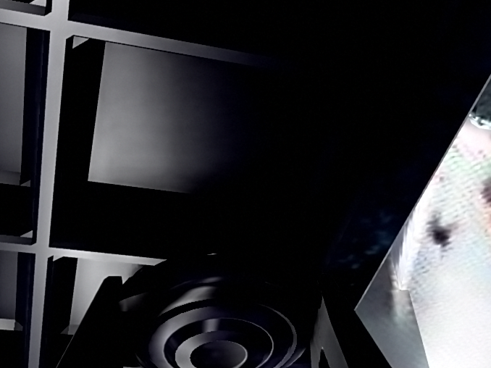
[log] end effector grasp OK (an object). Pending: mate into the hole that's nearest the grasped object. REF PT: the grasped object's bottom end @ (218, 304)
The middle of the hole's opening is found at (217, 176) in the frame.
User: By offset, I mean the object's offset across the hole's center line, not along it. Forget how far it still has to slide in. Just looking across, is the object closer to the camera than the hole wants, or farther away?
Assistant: farther away
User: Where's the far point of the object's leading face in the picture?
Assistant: (220, 355)
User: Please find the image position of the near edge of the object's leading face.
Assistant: (216, 244)
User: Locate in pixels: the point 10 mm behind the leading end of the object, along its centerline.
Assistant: (219, 345)
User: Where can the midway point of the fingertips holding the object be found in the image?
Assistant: (219, 292)
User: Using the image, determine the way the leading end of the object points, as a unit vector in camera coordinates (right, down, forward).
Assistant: [-0.08, -0.67, 0.73]
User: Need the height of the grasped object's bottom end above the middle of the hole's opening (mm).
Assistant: 21.5 mm
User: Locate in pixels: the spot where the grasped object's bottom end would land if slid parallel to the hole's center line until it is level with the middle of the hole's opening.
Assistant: (216, 229)
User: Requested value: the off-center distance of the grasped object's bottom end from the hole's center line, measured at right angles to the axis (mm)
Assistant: 17.6 mm
